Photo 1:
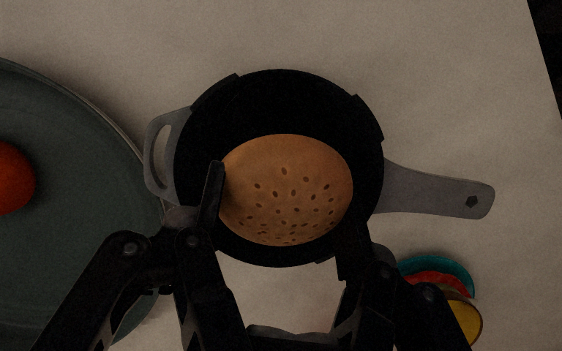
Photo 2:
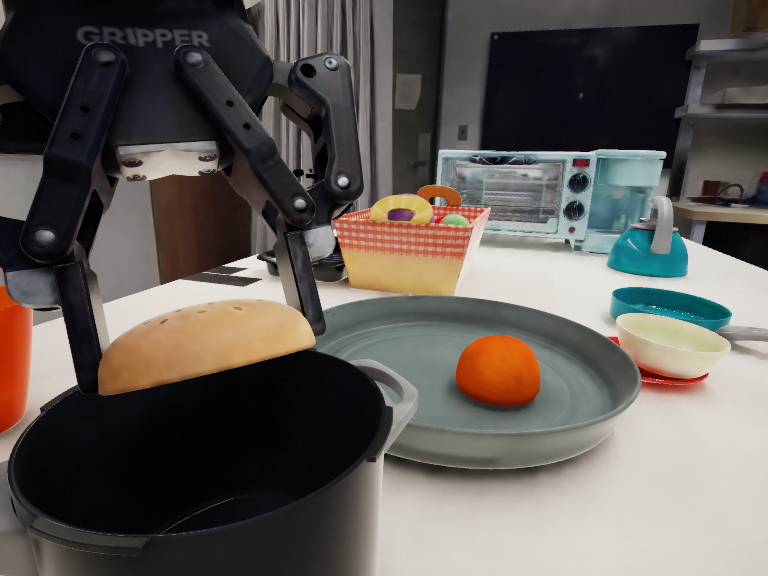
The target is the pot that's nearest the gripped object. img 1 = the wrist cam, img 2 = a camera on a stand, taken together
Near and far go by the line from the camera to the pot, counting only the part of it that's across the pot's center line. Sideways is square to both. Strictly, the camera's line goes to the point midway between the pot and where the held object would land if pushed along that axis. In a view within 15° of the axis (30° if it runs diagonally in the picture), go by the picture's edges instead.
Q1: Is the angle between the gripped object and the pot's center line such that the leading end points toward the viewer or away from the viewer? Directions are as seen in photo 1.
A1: Toward
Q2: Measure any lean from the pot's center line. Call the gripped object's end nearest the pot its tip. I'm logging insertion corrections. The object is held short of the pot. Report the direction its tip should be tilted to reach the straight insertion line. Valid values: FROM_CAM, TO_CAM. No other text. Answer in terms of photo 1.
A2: FROM_CAM
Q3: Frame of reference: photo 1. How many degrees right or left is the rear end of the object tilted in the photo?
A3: 4° left.
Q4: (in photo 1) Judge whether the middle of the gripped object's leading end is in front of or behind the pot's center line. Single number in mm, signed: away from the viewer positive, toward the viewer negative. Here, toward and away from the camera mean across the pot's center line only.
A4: -0.9
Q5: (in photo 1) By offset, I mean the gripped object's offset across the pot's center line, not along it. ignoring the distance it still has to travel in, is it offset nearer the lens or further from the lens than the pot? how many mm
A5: nearer the lens, 0.9 mm
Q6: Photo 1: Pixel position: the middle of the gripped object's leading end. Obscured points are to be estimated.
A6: (282, 187)
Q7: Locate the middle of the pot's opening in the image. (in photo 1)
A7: (279, 179)
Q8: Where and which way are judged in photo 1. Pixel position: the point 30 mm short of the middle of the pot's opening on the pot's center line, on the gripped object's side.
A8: (281, 201)
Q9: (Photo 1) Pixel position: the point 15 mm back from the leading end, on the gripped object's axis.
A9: (281, 211)
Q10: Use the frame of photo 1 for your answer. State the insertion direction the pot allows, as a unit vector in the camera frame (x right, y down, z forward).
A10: [-0.03, -0.33, 0.94]
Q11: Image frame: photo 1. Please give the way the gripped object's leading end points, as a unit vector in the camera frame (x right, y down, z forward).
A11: [0.01, -0.68, 0.73]
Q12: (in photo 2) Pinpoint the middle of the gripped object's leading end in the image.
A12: (217, 369)
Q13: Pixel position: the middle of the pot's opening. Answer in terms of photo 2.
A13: (220, 408)
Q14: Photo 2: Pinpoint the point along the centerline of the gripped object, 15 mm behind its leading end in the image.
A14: (208, 325)
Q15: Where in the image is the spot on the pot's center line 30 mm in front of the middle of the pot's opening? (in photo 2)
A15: (215, 325)
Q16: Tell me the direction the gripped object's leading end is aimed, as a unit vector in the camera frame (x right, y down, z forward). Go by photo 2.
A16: [0.22, 0.97, -0.07]
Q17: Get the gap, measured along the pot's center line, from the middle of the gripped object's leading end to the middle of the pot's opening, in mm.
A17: 15.1
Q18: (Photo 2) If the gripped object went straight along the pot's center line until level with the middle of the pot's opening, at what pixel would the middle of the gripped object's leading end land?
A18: (220, 410)
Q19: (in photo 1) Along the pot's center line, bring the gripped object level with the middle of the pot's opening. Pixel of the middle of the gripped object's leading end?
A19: (281, 177)
